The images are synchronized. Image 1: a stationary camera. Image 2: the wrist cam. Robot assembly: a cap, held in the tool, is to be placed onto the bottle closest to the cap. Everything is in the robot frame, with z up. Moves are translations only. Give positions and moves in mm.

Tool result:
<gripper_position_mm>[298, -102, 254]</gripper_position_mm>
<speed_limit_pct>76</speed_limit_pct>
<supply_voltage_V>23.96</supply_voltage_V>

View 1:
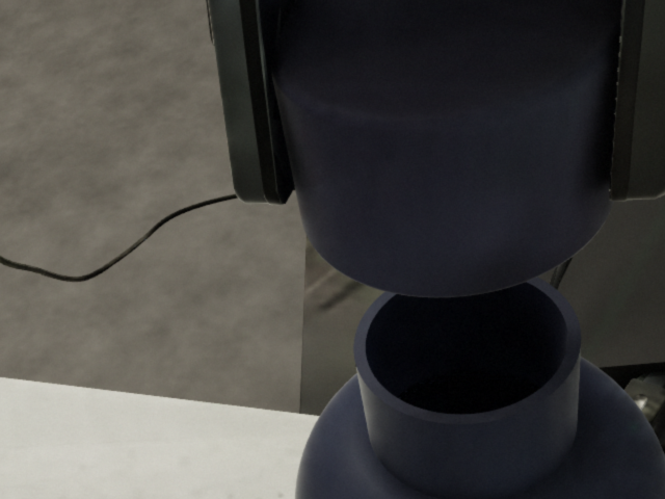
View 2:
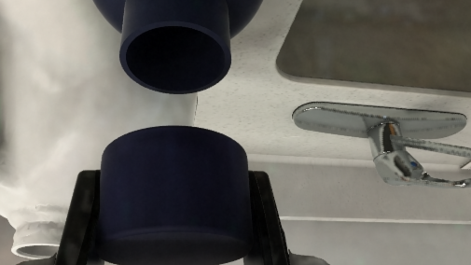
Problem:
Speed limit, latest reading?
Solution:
76%
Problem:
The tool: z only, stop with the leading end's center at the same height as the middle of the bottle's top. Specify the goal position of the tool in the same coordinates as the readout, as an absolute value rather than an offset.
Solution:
[298, -102, 220]
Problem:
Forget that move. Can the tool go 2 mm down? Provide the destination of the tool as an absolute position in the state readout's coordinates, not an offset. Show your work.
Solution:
Now at [298, -102, 254]
Move by [0, 0, -2]
x: 298 + 0 = 298
y: -102 + 0 = -102
z: 254 - 2 = 252
Answer: [298, -102, 252]
